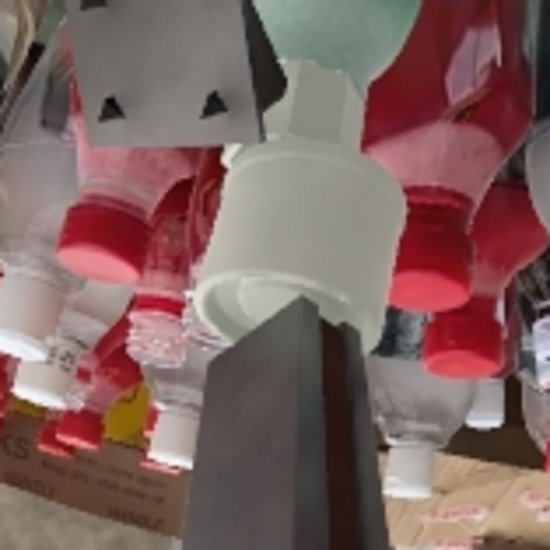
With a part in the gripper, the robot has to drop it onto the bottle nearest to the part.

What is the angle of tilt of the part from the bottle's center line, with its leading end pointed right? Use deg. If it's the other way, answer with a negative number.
+4
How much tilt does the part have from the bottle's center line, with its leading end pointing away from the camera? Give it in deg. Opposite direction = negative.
+8
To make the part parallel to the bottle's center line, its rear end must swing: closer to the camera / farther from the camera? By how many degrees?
8° farther
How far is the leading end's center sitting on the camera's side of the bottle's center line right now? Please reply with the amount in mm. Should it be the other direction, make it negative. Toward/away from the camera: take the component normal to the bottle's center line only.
+11.9
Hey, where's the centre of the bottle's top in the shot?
(288, 169)
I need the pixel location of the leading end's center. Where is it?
(316, 193)
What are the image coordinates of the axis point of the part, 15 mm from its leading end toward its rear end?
(299, 265)
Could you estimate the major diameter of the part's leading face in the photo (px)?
183
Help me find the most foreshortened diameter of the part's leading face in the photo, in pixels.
108
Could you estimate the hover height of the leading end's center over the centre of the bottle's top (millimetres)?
10.7
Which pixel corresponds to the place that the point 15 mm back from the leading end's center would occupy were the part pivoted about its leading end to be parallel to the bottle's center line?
(304, 272)
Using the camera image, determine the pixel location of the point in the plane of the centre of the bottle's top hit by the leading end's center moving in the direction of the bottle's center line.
(324, 141)
